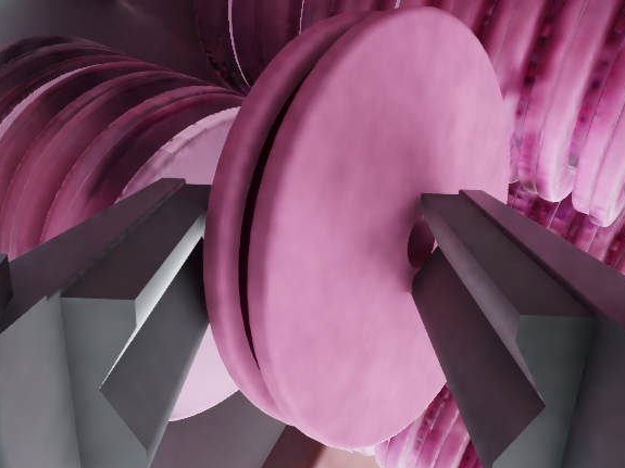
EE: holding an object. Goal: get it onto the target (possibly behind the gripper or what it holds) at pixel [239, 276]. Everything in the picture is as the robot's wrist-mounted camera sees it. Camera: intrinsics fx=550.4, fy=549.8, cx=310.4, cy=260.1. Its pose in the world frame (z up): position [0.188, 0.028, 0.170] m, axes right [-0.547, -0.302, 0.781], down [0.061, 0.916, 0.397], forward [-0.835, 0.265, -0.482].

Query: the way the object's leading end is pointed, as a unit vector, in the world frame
[-0.12, 0.21, -0.97]

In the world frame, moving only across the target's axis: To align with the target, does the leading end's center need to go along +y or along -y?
+y

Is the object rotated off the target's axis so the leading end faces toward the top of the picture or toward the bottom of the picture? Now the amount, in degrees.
9° down

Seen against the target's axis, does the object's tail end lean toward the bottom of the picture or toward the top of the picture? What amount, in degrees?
9° up

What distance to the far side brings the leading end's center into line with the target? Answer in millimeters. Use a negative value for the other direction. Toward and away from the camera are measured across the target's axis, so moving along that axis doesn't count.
11.0

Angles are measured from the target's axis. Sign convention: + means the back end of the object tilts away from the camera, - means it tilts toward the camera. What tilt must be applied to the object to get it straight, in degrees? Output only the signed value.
+10

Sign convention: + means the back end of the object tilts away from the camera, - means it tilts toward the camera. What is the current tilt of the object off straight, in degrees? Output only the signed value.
-10

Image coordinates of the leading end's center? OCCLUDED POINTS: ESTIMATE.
(359, 229)

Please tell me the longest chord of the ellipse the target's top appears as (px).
345

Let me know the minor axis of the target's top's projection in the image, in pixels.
203

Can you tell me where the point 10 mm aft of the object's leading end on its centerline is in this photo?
(397, 237)

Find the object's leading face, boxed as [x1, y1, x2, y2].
[200, 12, 453, 421]

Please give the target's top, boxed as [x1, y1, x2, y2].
[91, 110, 337, 424]

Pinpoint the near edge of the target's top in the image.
(116, 231)

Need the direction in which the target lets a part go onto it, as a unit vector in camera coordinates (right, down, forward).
[-0.78, -0.40, 0.48]

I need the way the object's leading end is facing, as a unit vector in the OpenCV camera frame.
[-0.75, -0.20, 0.62]

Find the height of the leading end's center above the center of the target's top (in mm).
30.4

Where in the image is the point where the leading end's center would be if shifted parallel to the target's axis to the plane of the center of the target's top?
(258, 184)

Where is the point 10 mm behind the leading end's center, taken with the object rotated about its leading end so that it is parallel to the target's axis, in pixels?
(398, 246)
